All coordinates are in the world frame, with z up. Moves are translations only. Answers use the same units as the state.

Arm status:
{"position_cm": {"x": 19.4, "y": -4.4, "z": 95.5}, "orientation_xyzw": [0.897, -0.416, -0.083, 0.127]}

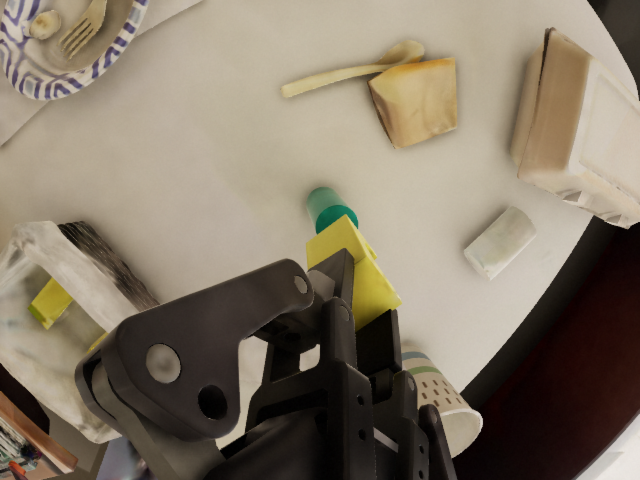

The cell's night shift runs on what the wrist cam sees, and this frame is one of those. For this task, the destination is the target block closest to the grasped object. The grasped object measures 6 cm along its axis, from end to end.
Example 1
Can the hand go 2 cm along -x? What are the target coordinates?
{"x": 17.4, "y": -4.4, "z": 95.5}
